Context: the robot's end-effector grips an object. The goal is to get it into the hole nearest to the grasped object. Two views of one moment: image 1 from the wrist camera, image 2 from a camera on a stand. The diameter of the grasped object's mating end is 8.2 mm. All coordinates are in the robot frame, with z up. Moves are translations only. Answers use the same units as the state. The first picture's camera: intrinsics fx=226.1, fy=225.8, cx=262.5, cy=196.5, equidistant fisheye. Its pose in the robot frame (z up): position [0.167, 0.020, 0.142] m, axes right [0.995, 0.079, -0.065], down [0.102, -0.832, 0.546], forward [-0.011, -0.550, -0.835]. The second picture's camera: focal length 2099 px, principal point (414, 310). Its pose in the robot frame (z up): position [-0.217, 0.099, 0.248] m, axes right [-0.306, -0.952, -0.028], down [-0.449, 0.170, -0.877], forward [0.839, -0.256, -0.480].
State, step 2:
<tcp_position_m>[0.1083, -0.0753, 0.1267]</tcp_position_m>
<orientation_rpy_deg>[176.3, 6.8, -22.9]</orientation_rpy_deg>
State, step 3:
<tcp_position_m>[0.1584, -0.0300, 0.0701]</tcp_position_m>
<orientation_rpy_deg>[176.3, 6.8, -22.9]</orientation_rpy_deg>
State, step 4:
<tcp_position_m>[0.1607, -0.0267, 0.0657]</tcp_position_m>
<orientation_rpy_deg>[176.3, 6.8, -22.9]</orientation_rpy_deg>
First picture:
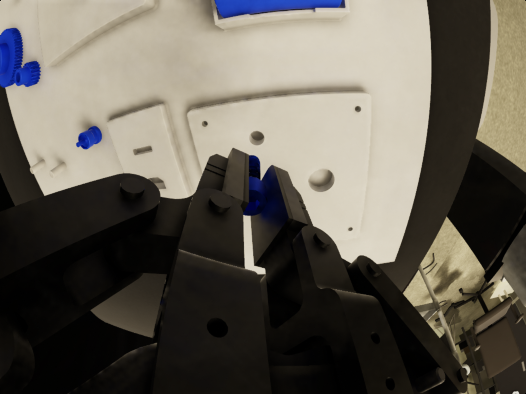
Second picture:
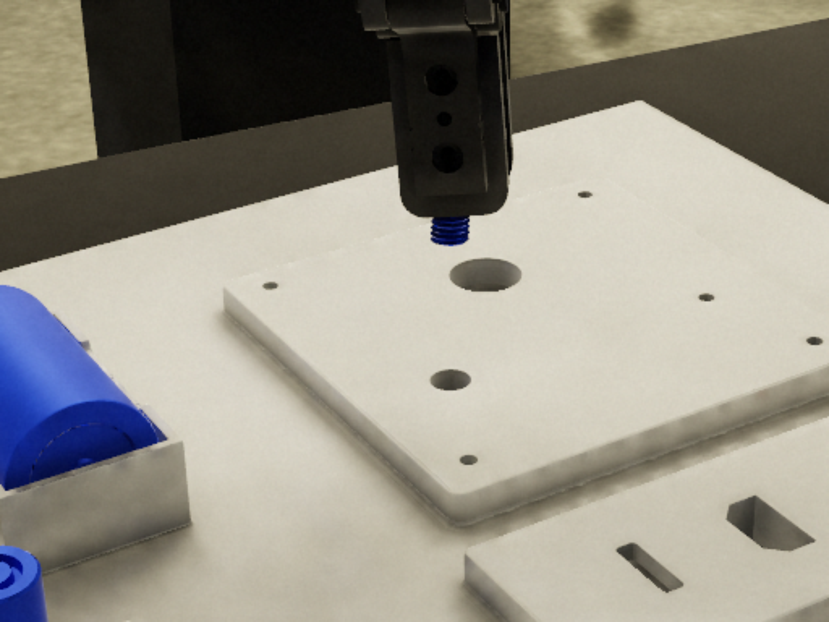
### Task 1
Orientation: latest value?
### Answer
[176.3, 6.8, -22.9]
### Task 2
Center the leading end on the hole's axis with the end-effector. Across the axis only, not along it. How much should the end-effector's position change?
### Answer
[-0.0007, 0.0007, 0.0000]
